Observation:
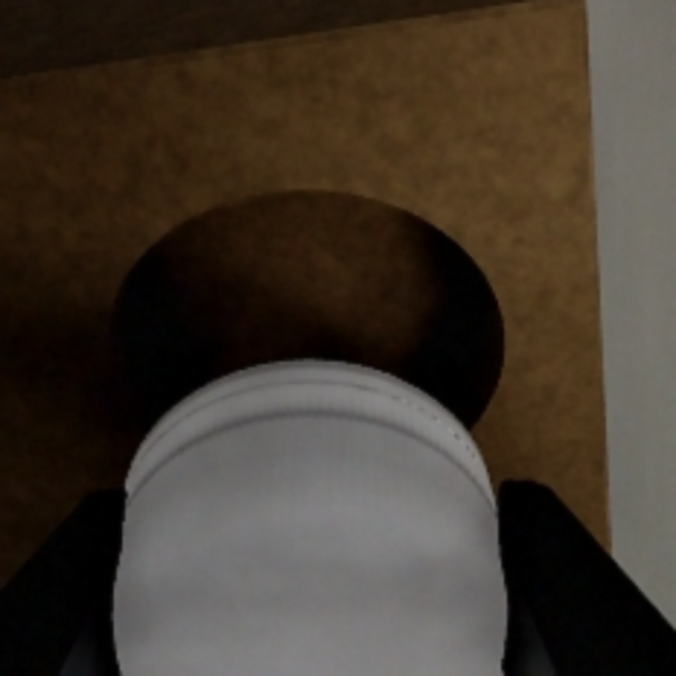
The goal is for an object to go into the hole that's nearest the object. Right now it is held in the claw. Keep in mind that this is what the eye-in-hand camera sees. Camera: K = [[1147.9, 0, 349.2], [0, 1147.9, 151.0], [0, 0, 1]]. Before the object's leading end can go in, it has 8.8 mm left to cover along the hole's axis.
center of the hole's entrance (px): (306, 357)
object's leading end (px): (308, 511)
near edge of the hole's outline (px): (308, 189)
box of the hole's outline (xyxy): [105, 191, 504, 496]
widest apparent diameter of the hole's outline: 399 px
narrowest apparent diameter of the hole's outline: 305 px
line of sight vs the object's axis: 42°
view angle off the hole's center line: 41°
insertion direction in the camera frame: [-0.02, -0.51, 0.86]
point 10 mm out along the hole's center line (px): (305, 437)
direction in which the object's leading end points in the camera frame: [-0.03, -0.41, 0.91]
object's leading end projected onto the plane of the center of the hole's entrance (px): (308, 438)
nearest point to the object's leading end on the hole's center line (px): (305, 427)
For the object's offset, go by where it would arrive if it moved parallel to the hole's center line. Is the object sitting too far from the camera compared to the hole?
Yes
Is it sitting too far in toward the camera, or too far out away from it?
Too far out away from it
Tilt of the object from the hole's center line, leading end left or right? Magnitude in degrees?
0°
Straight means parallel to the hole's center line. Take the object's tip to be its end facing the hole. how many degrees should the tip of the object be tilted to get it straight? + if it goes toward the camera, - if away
+7°
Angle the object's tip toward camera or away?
toward
